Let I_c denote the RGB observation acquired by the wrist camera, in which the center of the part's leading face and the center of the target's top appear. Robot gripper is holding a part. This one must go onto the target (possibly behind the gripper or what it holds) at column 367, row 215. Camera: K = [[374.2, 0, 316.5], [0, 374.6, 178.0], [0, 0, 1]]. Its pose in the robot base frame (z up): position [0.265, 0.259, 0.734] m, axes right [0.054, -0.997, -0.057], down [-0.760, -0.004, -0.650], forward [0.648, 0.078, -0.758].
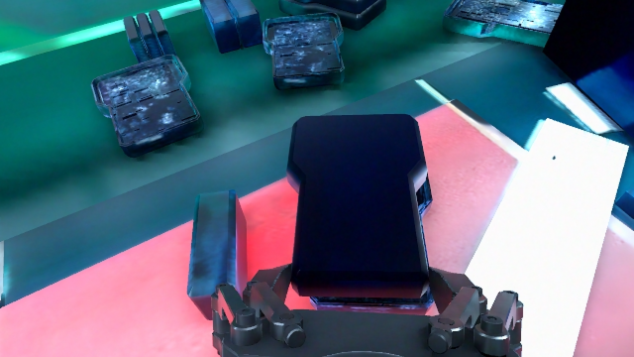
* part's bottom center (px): [356, 200]
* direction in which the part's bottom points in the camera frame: [0.07, 0.65, 0.76]
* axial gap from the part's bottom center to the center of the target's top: 28 mm
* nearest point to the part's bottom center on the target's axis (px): [369, 192]
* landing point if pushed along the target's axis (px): [355, 223]
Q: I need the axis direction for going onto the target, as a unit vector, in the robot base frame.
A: [0.00, 0.00, -1.00]
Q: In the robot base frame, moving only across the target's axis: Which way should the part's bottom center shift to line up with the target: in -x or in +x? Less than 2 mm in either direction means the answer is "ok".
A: +x
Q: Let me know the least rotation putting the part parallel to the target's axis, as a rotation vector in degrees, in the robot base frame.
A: [1, 0, 0]
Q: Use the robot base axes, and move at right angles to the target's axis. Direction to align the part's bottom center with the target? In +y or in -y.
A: -y
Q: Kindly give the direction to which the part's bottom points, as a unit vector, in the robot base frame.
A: [0.00, -0.01, -1.00]
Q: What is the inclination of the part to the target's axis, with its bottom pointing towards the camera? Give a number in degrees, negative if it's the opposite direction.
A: 0
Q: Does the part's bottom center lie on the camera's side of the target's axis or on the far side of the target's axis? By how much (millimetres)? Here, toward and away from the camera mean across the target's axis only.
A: camera's side, 8 mm
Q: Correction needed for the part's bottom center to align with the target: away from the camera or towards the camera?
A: away
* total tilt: 1°
